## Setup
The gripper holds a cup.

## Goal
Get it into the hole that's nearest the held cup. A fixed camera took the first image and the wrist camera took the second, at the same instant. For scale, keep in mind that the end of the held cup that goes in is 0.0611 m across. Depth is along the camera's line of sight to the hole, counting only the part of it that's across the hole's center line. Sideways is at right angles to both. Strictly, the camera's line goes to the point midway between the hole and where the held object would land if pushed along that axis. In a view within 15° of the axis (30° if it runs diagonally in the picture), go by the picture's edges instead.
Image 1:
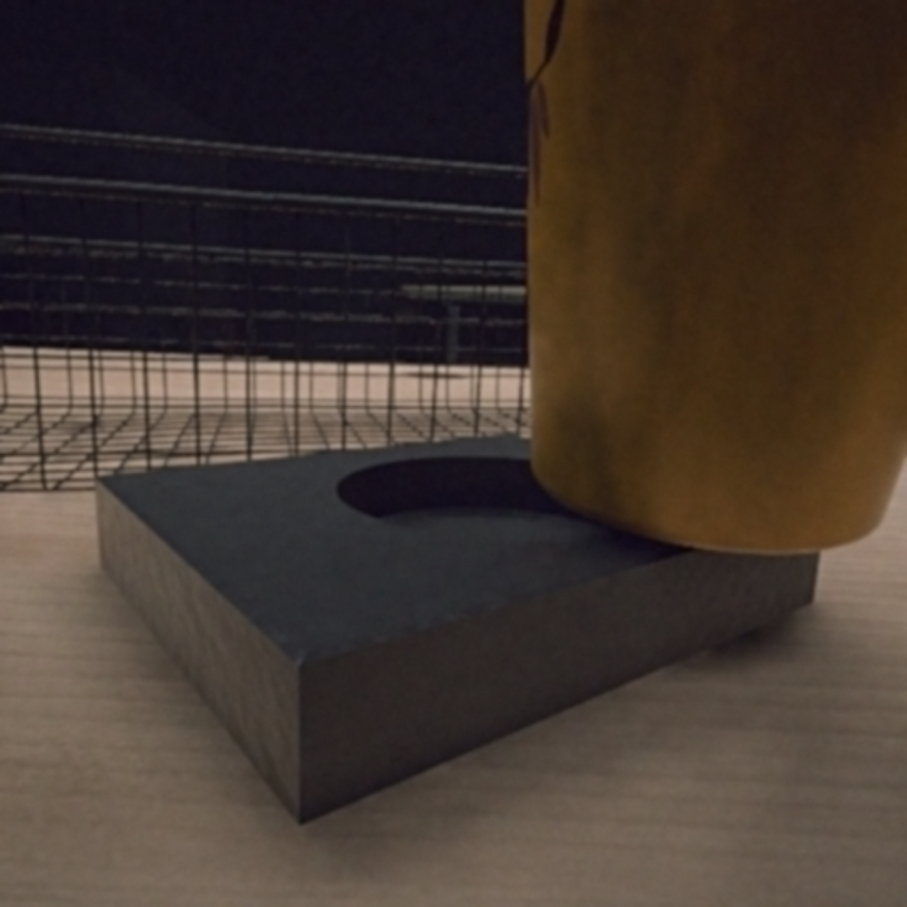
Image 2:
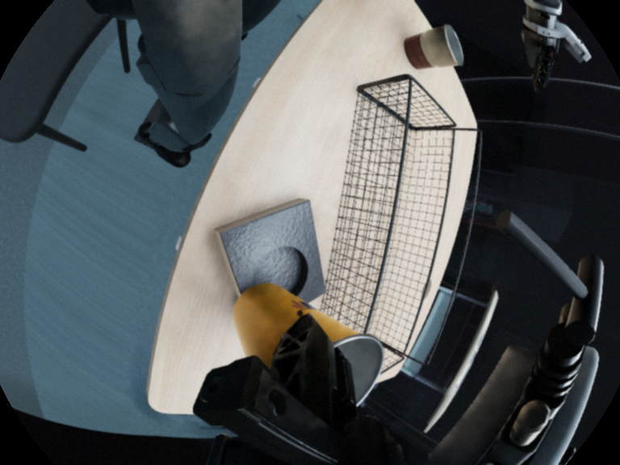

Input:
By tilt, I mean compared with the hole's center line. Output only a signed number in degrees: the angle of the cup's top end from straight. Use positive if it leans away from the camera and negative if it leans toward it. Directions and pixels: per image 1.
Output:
-4
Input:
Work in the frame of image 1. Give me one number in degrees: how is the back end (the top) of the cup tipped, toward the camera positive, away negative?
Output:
+4°
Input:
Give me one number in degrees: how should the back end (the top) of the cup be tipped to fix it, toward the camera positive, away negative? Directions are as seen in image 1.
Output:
-4°
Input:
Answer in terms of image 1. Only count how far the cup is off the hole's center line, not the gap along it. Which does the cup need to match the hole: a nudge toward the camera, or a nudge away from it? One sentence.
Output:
It needs a nudge away from the camera.
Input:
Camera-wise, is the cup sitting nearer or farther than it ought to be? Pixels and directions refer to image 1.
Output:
nearer
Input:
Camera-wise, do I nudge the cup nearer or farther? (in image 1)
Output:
farther
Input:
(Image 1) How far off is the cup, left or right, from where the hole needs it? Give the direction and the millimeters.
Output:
36.7 mm right
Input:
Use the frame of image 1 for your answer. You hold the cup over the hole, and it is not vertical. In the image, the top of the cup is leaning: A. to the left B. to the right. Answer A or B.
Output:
B
